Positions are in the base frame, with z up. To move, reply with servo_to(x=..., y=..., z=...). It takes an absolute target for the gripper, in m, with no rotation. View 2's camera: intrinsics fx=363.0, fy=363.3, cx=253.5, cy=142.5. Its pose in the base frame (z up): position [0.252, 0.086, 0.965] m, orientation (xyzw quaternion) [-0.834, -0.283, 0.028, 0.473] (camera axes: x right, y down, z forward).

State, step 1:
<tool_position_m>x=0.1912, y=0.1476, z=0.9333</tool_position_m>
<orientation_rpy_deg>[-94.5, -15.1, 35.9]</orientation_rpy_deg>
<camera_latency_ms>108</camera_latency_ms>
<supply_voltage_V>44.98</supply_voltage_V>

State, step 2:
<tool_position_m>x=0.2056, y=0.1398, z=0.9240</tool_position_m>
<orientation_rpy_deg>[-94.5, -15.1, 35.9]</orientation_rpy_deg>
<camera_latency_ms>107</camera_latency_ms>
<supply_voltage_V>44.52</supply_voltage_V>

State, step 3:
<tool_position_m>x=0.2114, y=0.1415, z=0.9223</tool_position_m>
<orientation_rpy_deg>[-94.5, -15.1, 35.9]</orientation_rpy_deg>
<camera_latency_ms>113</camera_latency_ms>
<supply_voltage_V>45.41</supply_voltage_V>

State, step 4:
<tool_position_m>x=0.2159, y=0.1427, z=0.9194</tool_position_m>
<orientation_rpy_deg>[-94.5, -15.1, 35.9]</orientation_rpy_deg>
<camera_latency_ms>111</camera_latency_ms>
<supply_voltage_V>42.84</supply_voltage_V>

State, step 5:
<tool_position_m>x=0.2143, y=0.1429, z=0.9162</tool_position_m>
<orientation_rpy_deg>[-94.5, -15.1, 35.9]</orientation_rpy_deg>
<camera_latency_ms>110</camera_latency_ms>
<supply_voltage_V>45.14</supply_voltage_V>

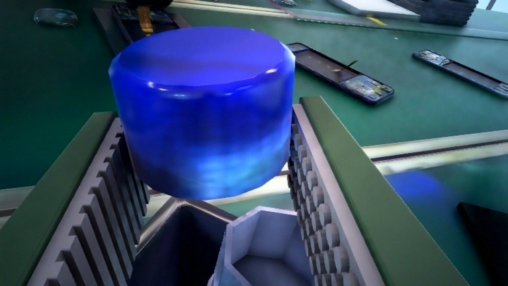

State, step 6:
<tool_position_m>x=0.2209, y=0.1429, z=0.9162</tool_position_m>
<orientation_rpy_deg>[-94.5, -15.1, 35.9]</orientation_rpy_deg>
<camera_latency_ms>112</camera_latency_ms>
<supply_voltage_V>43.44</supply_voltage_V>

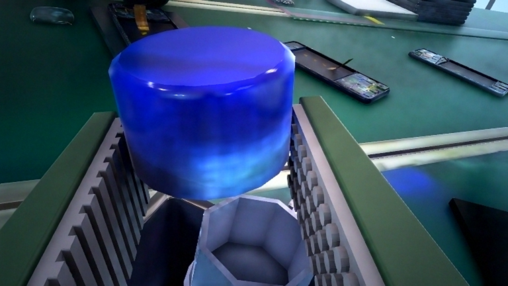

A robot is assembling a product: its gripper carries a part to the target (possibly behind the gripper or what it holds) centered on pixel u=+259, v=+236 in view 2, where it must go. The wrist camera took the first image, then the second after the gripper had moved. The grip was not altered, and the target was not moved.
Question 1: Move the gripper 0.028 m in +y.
servo_to(x=0.2209, y=0.1709, z=0.9162)
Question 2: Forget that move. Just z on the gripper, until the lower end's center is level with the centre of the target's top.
servo_to(x=0.2209, y=0.1429, z=0.8996)
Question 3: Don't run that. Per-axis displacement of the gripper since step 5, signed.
x=0.0066, y=0.0000, z=0.0000
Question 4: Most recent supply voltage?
43.44 V
